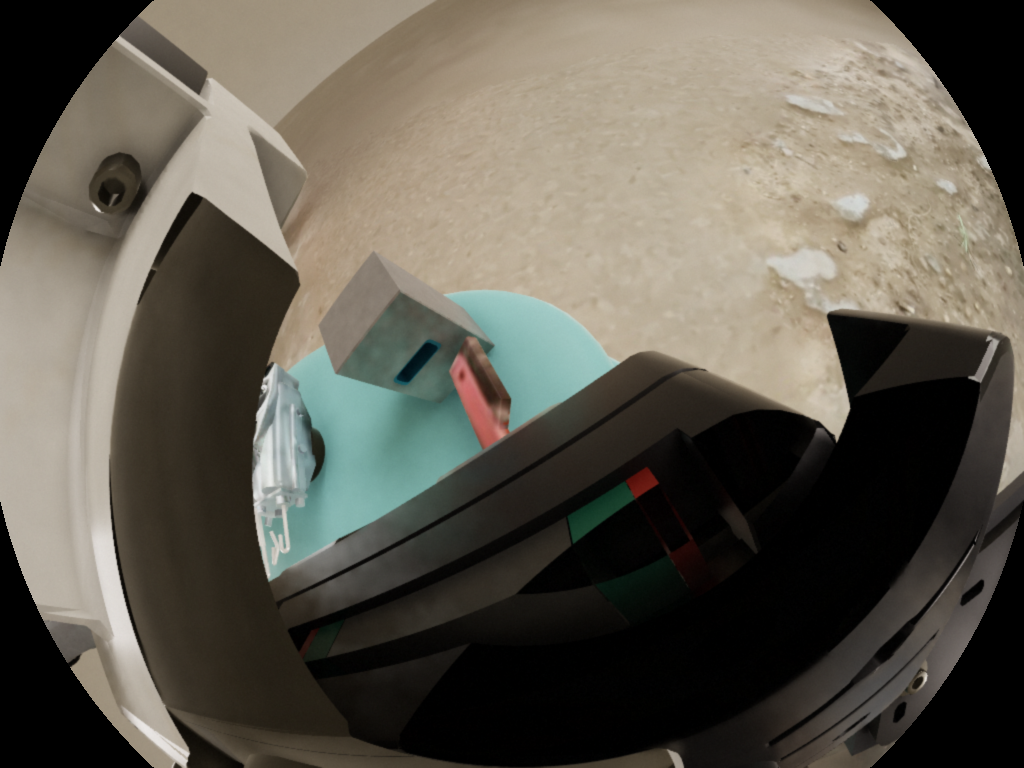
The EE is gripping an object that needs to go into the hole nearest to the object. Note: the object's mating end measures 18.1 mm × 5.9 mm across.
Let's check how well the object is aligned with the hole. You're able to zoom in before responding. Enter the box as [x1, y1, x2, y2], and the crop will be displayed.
[340, 270, 530, 460]
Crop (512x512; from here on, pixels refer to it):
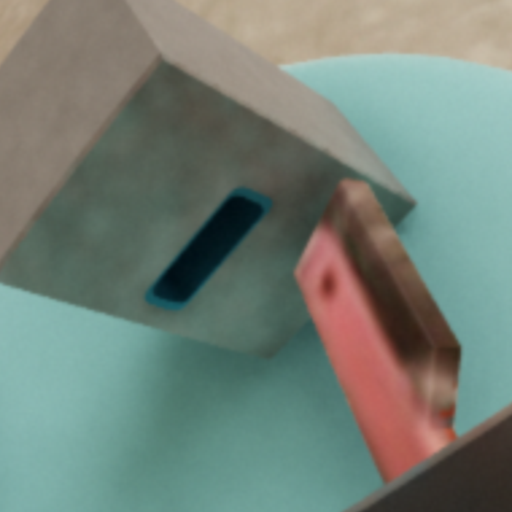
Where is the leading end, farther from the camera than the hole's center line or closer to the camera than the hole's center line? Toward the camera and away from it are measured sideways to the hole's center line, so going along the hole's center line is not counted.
farther
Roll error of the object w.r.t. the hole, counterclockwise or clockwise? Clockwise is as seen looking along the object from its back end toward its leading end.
counterclockwise
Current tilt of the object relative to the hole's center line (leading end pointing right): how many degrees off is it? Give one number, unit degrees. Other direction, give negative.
7.6
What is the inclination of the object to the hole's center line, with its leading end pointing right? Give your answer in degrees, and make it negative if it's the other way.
7.6
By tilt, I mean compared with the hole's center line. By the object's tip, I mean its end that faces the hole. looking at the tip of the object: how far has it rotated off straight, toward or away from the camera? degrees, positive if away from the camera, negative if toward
+2.2°
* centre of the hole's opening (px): [207, 251]
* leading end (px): [327, 225]
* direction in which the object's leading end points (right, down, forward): [-0.43, -0.74, 0.52]
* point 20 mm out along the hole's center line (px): [271, 353]
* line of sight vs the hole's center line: 50.3°
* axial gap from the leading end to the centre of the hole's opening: 4.0 mm
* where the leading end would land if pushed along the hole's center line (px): [314, 207]
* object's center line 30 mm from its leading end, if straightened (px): [441, 377]
